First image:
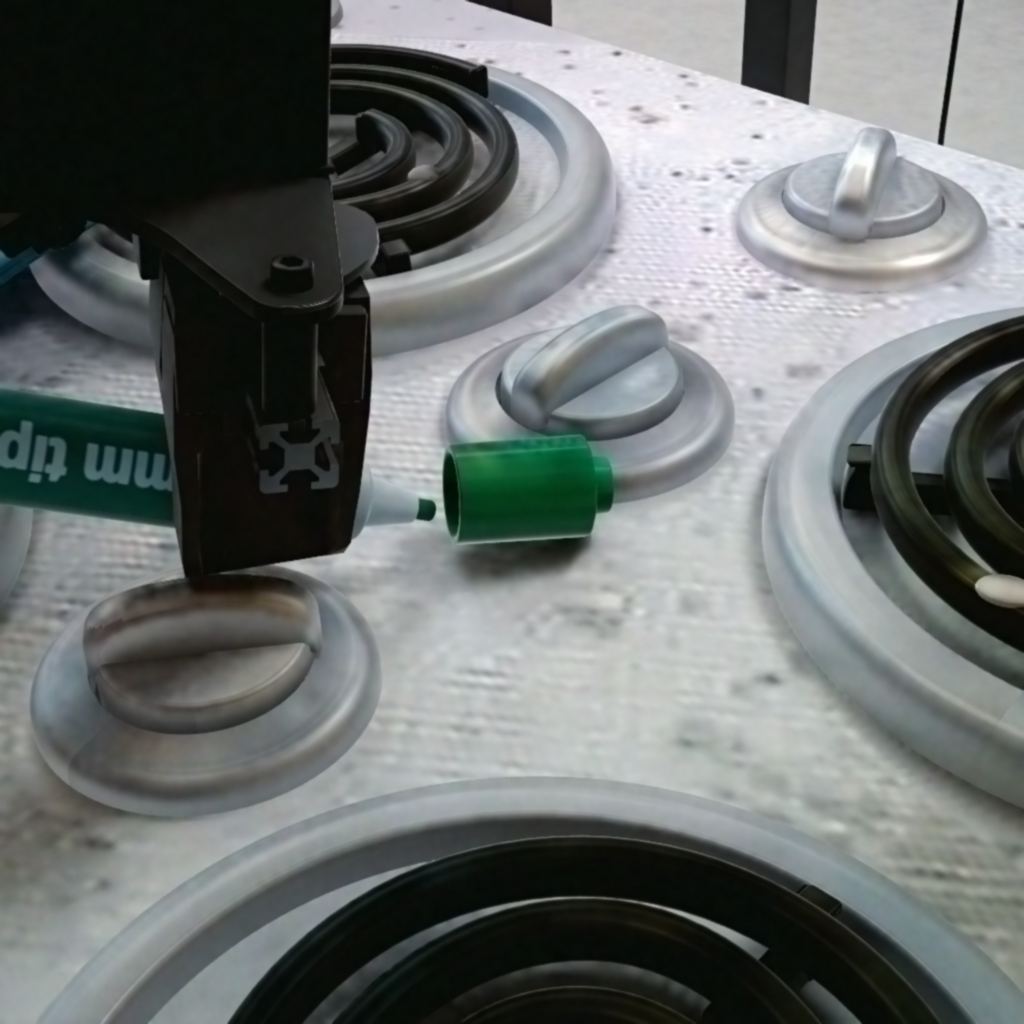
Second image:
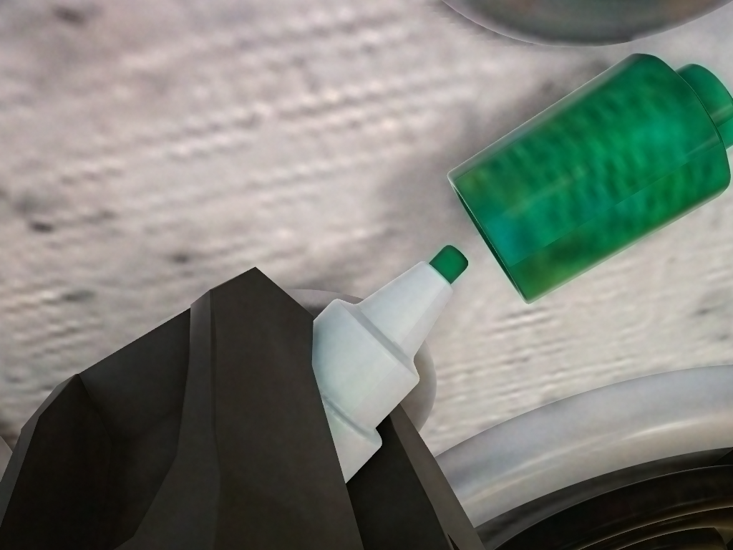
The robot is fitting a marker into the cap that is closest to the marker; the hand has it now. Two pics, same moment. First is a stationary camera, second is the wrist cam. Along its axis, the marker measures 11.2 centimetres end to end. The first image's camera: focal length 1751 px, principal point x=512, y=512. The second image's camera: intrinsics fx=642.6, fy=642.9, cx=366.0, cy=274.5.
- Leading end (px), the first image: x=433, y=511
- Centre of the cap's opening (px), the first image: x=451, y=494
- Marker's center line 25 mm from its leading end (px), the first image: x=291, y=489
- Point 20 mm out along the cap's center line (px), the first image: x=332, y=502
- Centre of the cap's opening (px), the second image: x=486, y=239
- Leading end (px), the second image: x=459, y=252
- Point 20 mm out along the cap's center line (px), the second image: x=336, y=331
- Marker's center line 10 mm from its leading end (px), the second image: x=400, y=315
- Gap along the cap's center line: 3.2 mm
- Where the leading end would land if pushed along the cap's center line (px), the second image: x=484, y=238
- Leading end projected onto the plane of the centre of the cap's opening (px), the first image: x=452, y=509
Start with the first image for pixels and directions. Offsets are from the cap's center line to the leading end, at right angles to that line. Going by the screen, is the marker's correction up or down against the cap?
The correction is up on the screen.
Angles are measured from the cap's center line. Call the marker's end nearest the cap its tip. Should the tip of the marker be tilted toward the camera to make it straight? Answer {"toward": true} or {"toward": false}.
{"toward": true}
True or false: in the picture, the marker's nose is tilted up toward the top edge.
False
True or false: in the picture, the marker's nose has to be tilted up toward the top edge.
True
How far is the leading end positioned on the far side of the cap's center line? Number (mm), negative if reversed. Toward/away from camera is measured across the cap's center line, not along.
-0.2
